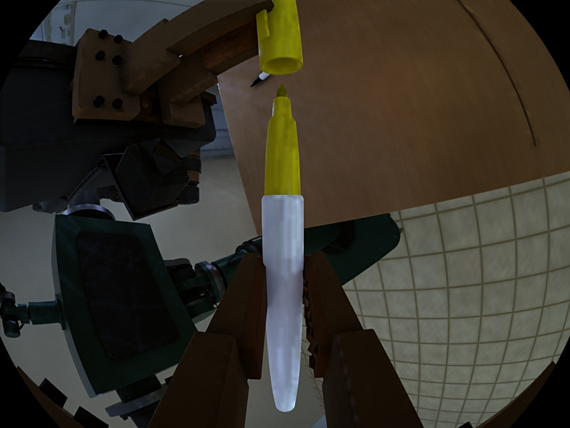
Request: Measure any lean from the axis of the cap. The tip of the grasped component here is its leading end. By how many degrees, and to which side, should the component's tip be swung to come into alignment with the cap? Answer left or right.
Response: 3 degrees, left
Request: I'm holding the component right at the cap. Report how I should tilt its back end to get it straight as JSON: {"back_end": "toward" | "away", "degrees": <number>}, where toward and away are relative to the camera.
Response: {"back_end": "away", "degrees": 10}
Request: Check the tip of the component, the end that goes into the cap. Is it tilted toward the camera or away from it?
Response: Away from it
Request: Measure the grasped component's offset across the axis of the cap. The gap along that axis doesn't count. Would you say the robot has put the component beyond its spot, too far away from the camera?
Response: Yes
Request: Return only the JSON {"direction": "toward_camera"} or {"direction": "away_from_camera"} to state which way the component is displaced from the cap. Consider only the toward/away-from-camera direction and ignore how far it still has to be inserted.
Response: {"direction": "away_from_camera"}
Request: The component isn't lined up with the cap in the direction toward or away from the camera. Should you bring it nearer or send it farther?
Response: Nearer
